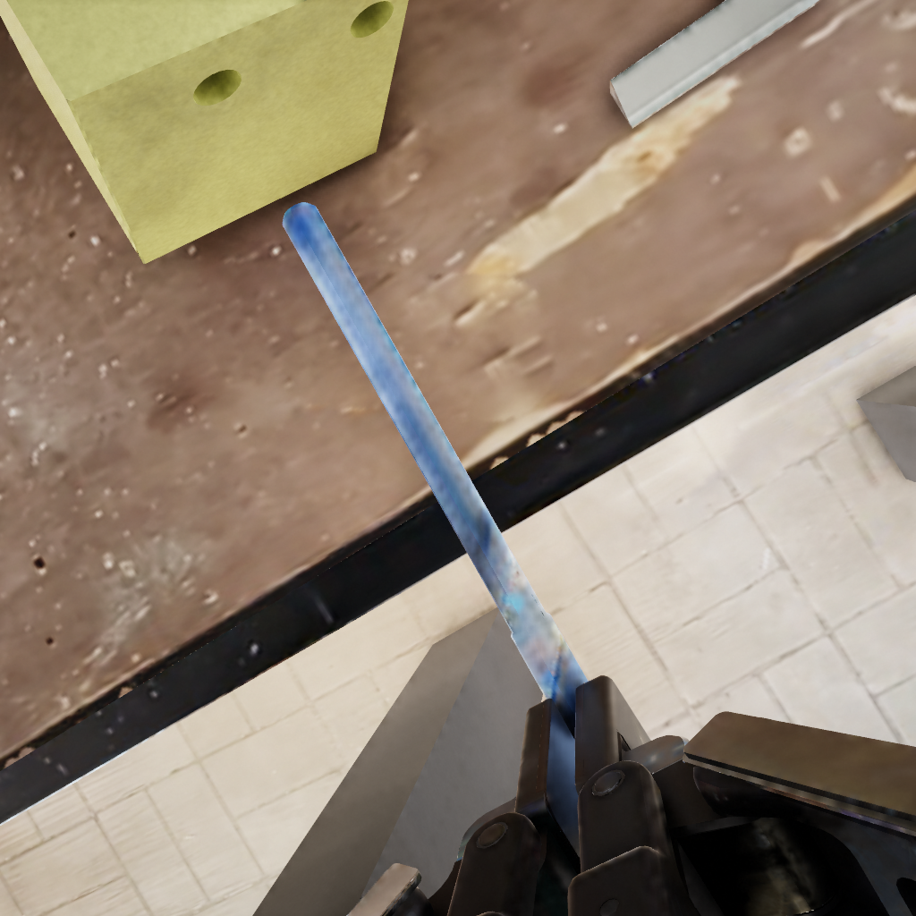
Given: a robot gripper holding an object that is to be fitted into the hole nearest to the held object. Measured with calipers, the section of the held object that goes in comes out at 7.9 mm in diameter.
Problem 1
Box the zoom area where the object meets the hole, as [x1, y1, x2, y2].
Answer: [40, 0, 420, 380]
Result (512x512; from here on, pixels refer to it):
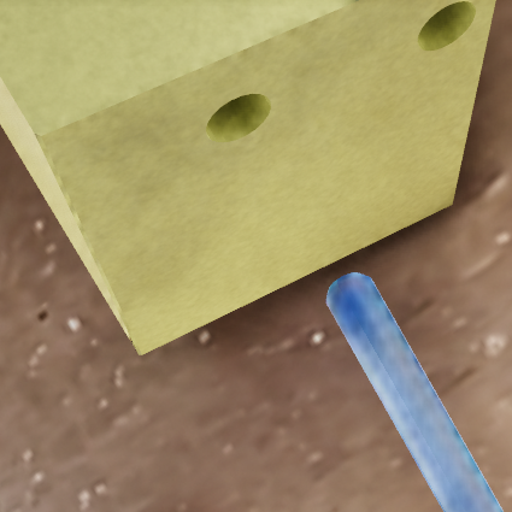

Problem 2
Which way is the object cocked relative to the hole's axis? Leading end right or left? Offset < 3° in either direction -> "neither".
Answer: neither

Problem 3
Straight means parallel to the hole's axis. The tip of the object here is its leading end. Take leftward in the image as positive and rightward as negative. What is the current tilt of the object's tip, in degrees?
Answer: -1.6°

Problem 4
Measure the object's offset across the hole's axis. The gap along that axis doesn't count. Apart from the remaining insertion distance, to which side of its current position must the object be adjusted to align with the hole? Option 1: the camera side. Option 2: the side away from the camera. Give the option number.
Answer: 2

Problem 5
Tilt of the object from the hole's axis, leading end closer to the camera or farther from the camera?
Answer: Farther

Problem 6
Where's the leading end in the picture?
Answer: (344, 283)

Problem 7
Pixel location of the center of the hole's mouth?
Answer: (238, 118)

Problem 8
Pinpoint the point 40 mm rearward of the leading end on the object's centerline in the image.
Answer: (470, 507)

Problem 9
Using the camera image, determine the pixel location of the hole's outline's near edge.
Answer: (228, 101)

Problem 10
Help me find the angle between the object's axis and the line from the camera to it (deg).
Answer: 67.2°

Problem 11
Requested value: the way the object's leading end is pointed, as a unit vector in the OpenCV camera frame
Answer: [-0.49, -0.87, 0.06]

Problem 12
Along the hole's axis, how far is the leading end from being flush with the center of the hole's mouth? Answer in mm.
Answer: 32.2 mm

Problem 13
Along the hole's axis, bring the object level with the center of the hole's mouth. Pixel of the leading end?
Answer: (237, 105)

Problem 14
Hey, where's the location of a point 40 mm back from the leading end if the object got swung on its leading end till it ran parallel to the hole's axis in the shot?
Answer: (478, 505)

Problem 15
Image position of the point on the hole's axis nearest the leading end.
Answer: (343, 293)
